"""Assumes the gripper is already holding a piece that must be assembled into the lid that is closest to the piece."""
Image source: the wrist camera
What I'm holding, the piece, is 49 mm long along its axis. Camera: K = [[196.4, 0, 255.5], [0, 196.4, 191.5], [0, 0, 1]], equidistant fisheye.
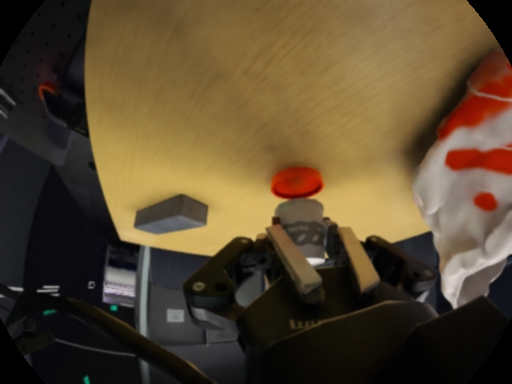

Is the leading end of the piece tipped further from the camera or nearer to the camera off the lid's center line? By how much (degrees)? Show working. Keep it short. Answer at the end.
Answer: If it were straight, the piece would be seen about 70° from end-on
It's seen about 63° from end-on
Its tail end leans 70 - 63 = 7° nearer to the camera, so its leading end points further from the camera
Answer: further, 7 deg
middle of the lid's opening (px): [297, 189]
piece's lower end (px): [299, 210]
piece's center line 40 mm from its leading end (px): [302, 252]
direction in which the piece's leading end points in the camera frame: [0.02, -0.84, 0.54]
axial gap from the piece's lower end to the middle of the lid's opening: 21.7 mm
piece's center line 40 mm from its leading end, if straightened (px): [302, 253]
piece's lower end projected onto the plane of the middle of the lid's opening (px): [297, 189]
